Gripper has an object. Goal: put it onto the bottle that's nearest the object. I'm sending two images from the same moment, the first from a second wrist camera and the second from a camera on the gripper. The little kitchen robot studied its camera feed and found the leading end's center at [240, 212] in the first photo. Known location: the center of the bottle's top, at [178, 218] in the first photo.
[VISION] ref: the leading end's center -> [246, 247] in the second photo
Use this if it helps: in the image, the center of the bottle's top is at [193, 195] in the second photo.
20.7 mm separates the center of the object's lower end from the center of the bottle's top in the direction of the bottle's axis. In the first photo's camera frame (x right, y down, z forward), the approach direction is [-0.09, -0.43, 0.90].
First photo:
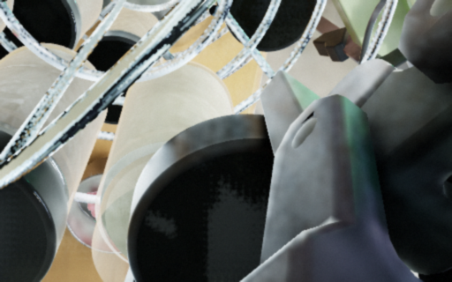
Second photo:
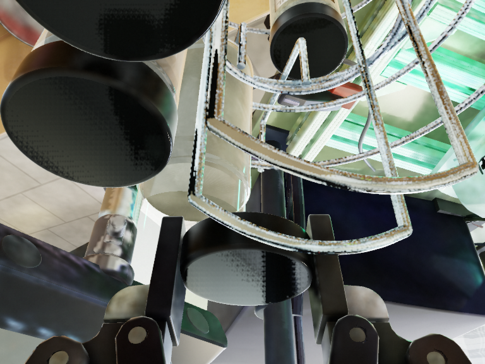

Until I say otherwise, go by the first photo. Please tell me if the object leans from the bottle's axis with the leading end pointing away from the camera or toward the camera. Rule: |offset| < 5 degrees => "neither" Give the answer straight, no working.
neither

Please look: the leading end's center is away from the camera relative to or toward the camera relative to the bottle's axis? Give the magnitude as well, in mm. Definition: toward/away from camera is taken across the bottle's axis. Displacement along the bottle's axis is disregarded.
Toward, 15 mm

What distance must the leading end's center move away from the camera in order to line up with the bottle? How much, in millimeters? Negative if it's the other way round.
15

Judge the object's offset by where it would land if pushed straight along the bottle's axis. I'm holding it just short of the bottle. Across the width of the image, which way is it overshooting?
To the right.
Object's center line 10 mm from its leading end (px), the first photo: [246, 242]
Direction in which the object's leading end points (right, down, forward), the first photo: [-0.09, -0.42, 0.90]
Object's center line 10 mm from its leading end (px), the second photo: [246, 273]
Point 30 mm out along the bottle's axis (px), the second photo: [184, 268]
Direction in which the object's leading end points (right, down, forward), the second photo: [0.01, -0.78, 0.62]
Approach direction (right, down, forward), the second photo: [0.02, -0.79, 0.62]
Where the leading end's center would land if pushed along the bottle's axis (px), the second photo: [247, 199]
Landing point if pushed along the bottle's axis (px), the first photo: [230, 165]

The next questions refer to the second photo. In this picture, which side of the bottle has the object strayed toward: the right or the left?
It has strayed toward the right.

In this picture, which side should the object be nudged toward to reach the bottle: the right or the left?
It should be nudged toward the left.
